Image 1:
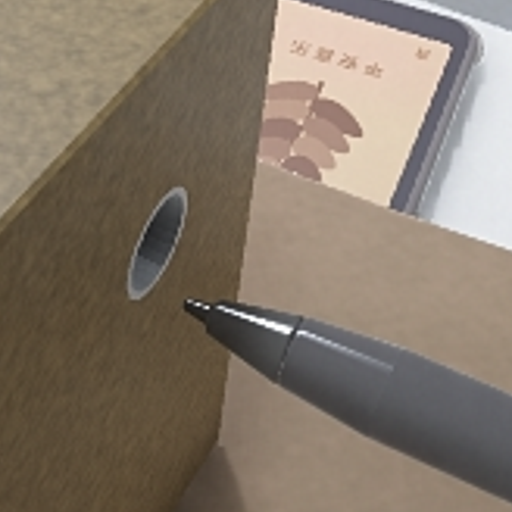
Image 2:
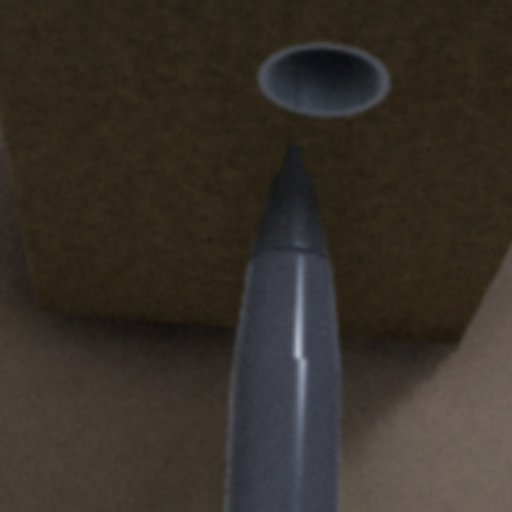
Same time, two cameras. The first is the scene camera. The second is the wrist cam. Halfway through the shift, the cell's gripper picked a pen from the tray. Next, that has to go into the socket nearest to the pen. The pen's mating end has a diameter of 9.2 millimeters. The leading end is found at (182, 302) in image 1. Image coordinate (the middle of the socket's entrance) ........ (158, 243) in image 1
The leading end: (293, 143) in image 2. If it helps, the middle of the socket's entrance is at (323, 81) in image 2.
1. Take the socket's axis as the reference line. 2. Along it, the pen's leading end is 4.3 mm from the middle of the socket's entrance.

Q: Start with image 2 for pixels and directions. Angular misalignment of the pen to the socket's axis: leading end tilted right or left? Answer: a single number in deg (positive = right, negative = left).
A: -1.3
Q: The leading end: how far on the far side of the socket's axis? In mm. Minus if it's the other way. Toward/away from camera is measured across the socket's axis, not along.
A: 4
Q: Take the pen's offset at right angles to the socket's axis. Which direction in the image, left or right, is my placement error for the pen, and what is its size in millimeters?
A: Left, 2 mm
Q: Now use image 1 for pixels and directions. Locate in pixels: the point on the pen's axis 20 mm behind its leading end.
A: (367, 384)
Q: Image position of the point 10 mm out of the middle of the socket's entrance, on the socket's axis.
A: (248, 281)
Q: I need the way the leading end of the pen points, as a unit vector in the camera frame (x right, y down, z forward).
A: [-0.91, -0.36, 0.19]
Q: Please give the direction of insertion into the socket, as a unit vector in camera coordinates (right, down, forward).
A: [-0.91, -0.33, 0.24]
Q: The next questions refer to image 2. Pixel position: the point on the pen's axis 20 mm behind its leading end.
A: (287, 352)
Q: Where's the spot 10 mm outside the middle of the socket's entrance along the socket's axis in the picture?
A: (319, 178)
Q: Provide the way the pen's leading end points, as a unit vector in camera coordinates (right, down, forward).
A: [0.03, -0.91, 0.42]
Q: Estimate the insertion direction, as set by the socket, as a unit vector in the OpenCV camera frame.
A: [0.05, -0.89, 0.46]
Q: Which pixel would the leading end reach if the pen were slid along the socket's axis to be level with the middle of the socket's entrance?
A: (295, 103)
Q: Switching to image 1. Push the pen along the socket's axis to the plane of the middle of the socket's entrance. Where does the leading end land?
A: (144, 286)
